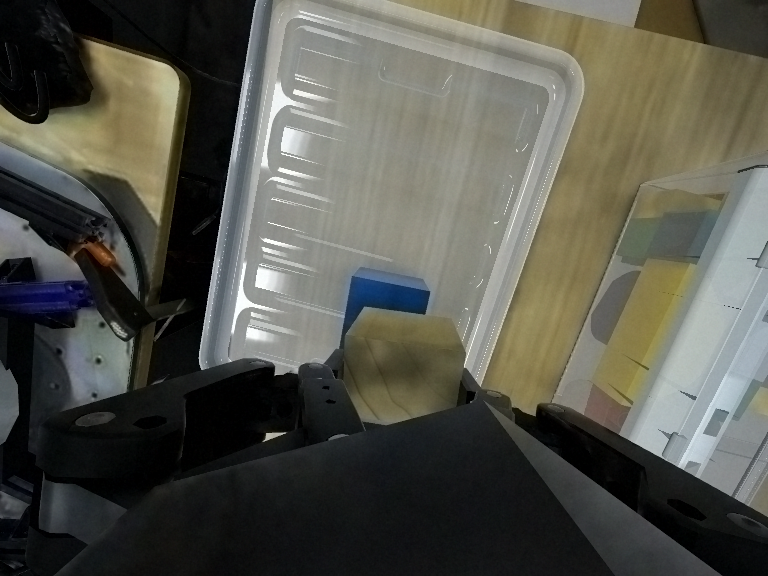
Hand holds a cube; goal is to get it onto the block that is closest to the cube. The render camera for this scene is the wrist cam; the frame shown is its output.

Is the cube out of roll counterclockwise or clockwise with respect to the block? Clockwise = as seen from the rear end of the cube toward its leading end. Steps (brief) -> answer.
Across its leading end, its midline runs from (359, 348) to (445, 361)
Matched to the block, that would run from (360, 345) to (444, 364)
So it's rolled about 4° counterclockwise
So: Counterclockwise
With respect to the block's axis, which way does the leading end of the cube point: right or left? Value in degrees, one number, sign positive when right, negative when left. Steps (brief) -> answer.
Leading end at (402, 354)
50 mm back along its center line: (397, 400)
If it were straight, that would be at (405, 401)
The difference has a component of 8.1 px left
At about 2.34 px/mm, that's 8.1 / 2.34 = 3.5 mm
Its rear end leans asin(3.5 / 50) = 4° that way, so its leading end points right
So: 4
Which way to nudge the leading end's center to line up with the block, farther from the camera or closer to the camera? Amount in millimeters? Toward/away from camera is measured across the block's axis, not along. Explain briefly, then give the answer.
Leading end at (402, 354), block at (383, 321)
Gap along the axis ≈ 26.3 mm
Pushed straight on, it lands at (401, 339)
Its miss has a component of 17.3 px farther from the camera
Scale that way ≈ 1.44 px/mm
Offset = 17.3 / 1.44 = 12.0 mm
So: Closer, 12.0 mm
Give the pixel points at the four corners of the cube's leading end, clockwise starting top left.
(364, 306), (452, 318), (438, 402), (355, 388)
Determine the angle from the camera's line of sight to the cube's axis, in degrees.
22°
